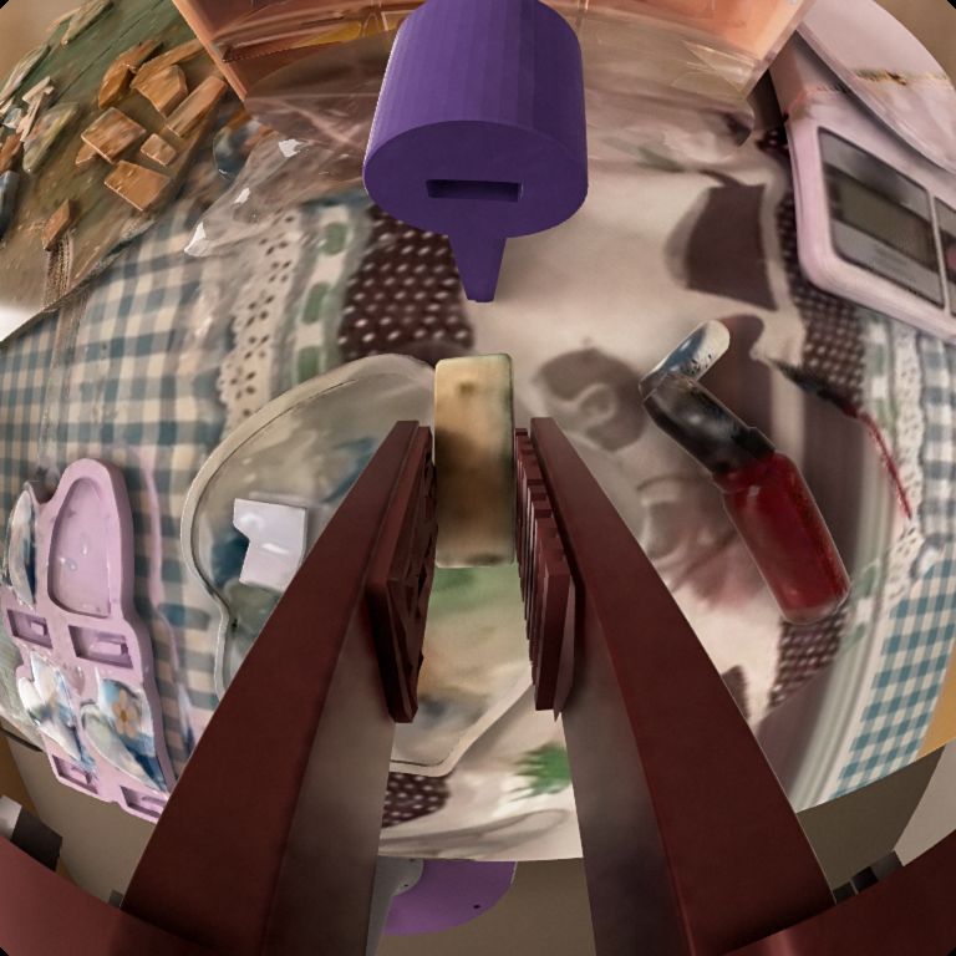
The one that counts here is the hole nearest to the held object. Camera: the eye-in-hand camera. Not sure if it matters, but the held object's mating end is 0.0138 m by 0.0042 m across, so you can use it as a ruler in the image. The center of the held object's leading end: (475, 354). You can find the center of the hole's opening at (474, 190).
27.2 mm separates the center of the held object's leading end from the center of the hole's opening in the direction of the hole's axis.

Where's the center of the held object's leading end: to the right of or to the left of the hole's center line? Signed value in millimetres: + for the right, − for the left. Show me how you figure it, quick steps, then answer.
Leading end at (475, 354), hole at (474, 190)
Gap along the axis ≈ 27.2 mm
Pushed straight in, it lands at (485, 216)
Its miss has a component of 13.1 px to the right
Scale that way ≈ 5.7 px/mm
Offset = 13.1 / 5.7 = 2.3 mm
Final answer: +2.3
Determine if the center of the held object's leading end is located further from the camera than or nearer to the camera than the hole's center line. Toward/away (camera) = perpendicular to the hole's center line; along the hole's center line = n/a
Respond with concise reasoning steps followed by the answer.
Leading end at (475, 354), hole at (474, 190)
Gap along the axis ≈ 27.2 mm
Pushed straight in, it lands at (485, 216)
Its miss has a component of 25.4 px further from the camera
Scale that way ≈ 2.83 px/mm
Offset = 25.4 / 2.83 = 9.0 mm
Final answer: further
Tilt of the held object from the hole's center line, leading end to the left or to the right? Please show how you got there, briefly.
Leading end at (475, 354)
30 mm back along its center line: (478, 525)
If it were straight, that would be at (463, 530)
The difference has a component of 15.3 px to the right
At about 5.74 px/mm, that's 15.3 / 5.74 = 2.7 mm
Its rear end leans asin(2.7 / 30) = 5° that way, so its leading end points to the left
Final answer: left
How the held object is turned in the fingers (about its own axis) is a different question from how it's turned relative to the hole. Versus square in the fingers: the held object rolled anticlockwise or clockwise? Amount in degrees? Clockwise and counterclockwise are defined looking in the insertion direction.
9° anticlockwise
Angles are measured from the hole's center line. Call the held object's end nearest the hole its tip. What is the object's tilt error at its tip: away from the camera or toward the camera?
The tip is off by 8° toward the camera.
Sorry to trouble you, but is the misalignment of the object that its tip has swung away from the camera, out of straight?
No
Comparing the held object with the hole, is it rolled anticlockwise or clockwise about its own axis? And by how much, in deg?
8° anticlockwise
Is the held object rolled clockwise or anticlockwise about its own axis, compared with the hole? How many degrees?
8° anticlockwise
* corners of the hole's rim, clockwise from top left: (424, 179), (523, 183), (520, 202), (429, 198)
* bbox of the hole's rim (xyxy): [424, 179, 523, 202]
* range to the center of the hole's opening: 8.2 cm
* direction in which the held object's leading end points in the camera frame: [-0.02, -0.98, -0.18]
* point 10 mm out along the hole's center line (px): (469, 240)
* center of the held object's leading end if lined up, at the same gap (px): (461, 340)
